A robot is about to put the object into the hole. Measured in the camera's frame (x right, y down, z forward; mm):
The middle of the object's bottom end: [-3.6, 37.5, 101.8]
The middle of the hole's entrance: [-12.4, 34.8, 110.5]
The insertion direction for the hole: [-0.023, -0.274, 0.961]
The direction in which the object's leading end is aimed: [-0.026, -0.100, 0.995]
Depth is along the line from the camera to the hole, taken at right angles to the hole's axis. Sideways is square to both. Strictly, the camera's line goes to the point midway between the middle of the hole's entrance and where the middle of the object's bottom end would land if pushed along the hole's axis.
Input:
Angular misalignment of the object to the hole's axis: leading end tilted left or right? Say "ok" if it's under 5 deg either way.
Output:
ok
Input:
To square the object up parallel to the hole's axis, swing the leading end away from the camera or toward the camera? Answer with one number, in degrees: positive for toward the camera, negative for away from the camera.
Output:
10
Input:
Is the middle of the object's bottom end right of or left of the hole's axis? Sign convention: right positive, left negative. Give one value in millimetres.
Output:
8.6
